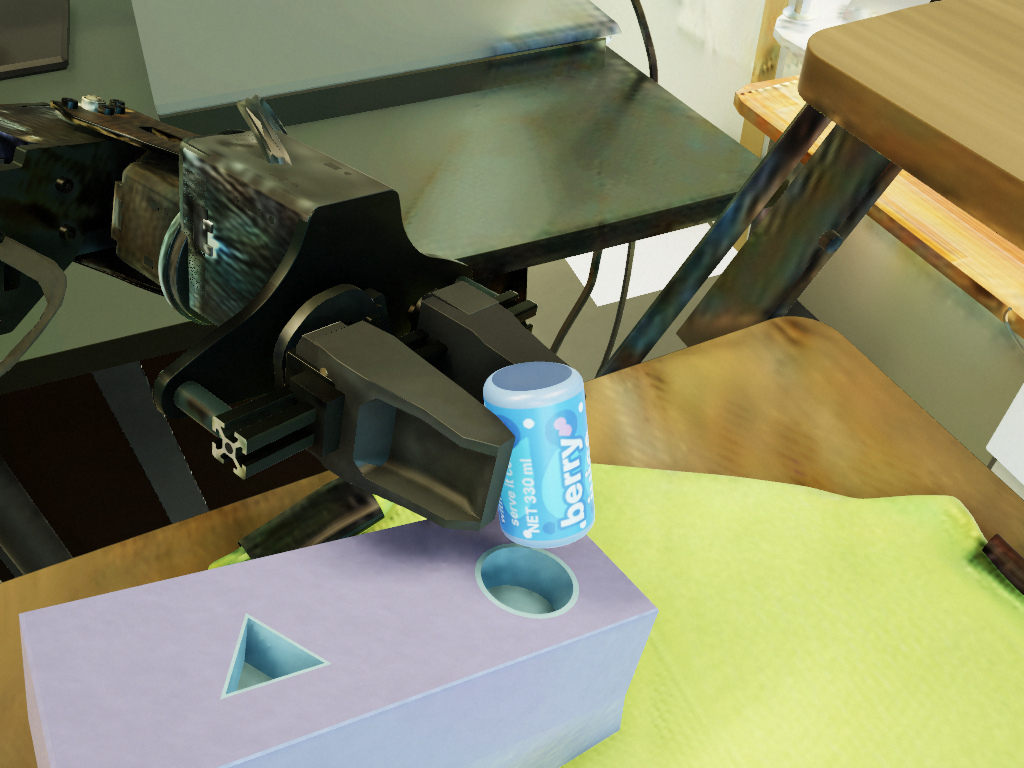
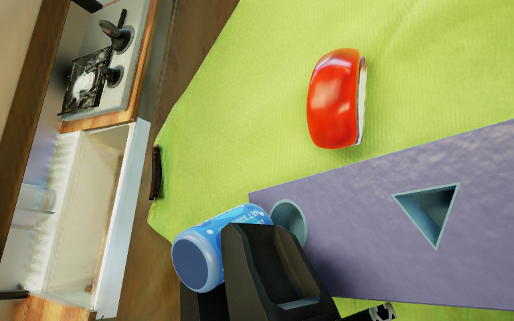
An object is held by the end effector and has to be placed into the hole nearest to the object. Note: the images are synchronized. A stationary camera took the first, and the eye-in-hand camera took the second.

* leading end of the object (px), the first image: [548, 529]
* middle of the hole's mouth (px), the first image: [527, 578]
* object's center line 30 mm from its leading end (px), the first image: [534, 406]
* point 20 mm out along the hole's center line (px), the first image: [546, 512]
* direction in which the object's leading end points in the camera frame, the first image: [0.11, 0.93, 0.34]
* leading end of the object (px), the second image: [256, 226]
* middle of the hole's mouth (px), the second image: [286, 227]
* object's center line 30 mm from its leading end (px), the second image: [205, 256]
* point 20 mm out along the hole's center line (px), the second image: [250, 230]
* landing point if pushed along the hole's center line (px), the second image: [284, 224]
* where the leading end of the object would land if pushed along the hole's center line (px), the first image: [532, 582]
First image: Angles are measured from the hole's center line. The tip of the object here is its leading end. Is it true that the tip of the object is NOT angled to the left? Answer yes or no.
yes
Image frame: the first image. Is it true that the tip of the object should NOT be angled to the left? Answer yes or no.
no
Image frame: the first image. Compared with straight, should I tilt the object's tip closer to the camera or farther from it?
Farther from the camera.
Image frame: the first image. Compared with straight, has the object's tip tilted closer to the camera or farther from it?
Closer to the camera.
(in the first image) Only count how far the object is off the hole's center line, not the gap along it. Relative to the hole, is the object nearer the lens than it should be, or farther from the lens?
Nearer
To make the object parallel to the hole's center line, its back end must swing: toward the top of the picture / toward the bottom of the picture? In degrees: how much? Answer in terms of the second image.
up, 16.9 deg
